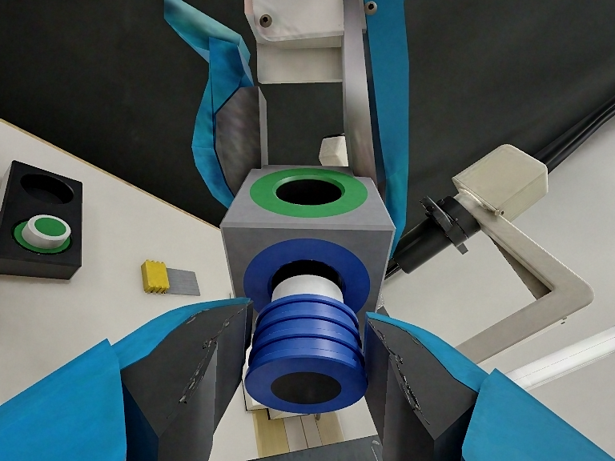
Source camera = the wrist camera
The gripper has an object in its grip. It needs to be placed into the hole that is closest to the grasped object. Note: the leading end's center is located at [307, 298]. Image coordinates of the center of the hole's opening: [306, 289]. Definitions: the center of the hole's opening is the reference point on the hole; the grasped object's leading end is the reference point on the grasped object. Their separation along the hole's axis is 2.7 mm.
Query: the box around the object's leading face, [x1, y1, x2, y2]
[272, 273, 342, 319]
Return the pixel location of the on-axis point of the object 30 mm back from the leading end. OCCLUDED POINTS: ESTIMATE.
[306, 363]
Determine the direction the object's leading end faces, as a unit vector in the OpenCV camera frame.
[0.01, -0.59, 0.81]
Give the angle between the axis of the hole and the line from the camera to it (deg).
46°
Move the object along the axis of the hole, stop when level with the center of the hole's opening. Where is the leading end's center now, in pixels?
[307, 293]
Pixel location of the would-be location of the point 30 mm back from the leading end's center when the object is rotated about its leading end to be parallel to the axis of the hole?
[306, 360]
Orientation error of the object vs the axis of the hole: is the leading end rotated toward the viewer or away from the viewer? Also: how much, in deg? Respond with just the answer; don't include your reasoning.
Toward, 3°
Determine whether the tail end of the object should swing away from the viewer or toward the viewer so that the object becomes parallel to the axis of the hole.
Toward
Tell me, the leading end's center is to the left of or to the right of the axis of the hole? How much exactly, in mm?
Right, 1 mm
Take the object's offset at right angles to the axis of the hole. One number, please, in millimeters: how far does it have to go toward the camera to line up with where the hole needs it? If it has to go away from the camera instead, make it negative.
+3 mm
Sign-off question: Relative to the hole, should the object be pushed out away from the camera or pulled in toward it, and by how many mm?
In toward the camera, 3 mm
